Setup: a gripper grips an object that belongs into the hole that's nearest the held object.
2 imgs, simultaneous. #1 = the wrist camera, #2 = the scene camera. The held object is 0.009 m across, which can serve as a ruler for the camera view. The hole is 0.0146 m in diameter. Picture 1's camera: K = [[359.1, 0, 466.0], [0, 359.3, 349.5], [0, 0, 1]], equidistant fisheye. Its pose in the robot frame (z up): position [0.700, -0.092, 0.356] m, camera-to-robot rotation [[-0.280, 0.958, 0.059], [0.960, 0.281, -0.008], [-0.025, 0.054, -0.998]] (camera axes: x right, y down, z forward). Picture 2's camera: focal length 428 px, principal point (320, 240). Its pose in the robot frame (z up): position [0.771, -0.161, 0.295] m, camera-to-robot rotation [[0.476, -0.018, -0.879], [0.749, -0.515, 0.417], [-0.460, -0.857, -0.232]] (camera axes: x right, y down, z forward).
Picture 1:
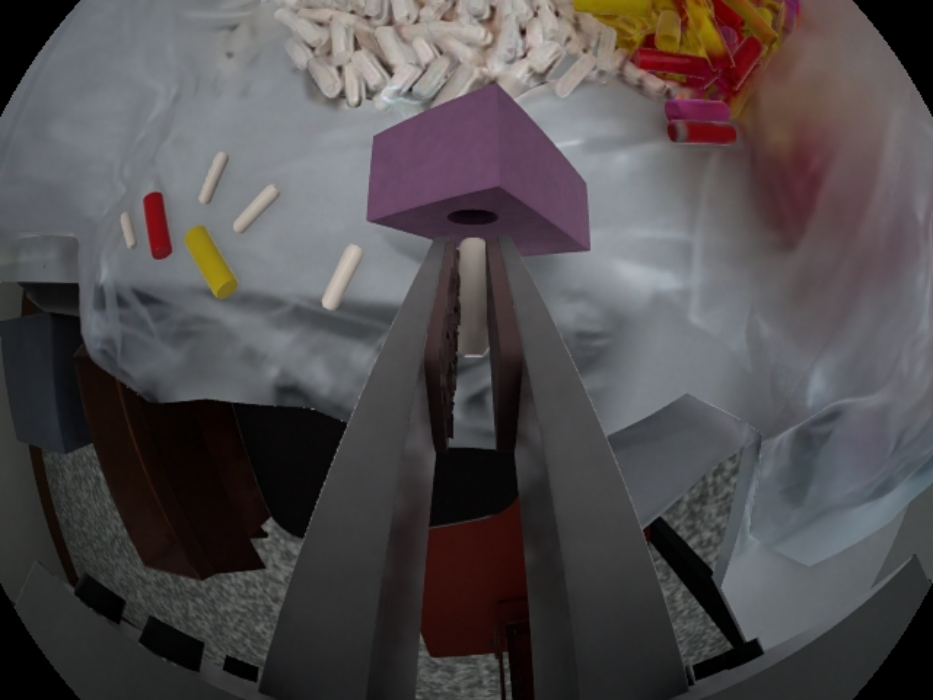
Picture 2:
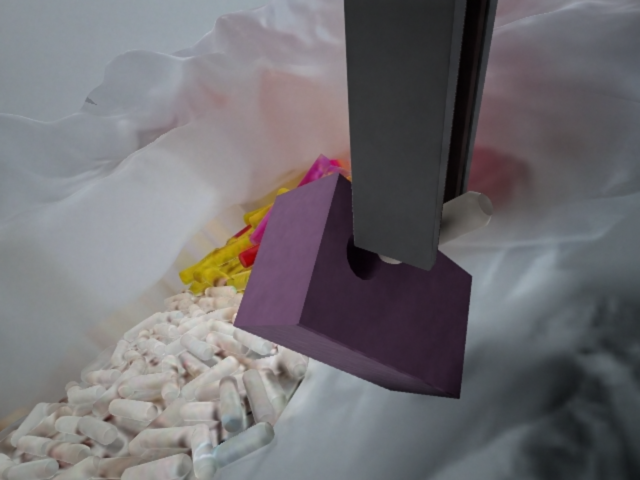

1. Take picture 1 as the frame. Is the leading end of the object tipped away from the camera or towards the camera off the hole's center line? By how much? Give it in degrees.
12° away
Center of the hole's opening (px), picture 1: (472, 217)
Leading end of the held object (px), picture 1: (473, 241)
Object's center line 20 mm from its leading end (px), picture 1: (473, 308)
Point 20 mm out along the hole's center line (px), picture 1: (472, 286)
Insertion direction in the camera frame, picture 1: [0.01, -1.00, -0.05]
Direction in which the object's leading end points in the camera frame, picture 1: [0.01, -0.99, 0.15]
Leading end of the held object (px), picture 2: (384, 251)
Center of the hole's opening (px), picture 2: (364, 254)
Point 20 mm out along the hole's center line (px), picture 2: (423, 243)
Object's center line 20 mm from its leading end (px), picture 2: (440, 225)
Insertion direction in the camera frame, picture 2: [-0.66, 0.16, 0.73]
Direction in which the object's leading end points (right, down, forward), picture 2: [-0.56, 0.33, 0.76]
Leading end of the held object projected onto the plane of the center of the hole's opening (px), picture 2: (365, 254)
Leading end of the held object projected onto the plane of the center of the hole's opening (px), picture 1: (473, 217)

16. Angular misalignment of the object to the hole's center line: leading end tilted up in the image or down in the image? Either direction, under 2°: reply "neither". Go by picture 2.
Down
